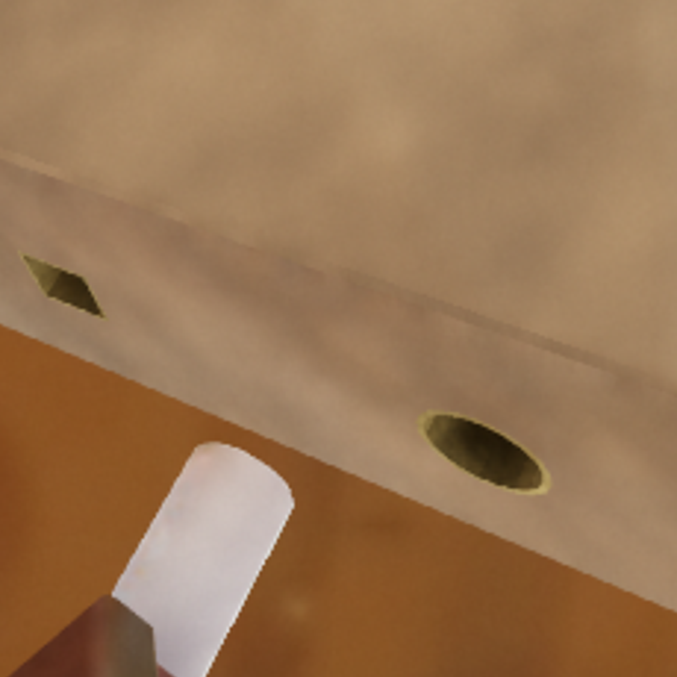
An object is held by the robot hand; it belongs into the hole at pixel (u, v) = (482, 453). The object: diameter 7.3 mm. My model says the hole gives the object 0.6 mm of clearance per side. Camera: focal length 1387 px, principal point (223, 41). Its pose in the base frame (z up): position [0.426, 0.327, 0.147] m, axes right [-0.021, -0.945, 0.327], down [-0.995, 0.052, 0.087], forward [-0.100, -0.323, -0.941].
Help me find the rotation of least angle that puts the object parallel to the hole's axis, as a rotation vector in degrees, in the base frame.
[0, 0, 0]

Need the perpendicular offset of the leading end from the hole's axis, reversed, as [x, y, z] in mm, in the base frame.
[-4.9, -9.2, 7.5]

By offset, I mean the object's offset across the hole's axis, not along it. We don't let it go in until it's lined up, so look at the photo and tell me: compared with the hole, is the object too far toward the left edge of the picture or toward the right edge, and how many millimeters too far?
Toward the left edge, 12.8 mm

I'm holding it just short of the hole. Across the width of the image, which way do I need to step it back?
To the right.

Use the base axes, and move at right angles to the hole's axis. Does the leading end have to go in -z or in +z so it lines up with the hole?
+z

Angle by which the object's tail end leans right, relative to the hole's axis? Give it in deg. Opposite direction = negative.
0

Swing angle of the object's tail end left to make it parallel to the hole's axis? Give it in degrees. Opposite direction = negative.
0

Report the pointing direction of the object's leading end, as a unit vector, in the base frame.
[0.64, -0.66, -0.39]
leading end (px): (247, 470)
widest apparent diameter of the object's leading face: 112 px
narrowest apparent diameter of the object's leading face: 33 px
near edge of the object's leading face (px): (252, 453)
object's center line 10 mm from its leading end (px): (169, 612)
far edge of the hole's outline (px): (468, 472)
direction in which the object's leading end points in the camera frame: [0.49, -0.71, 0.51]
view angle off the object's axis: 73°
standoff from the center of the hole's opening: 8.4 mm
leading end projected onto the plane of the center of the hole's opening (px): (306, 362)
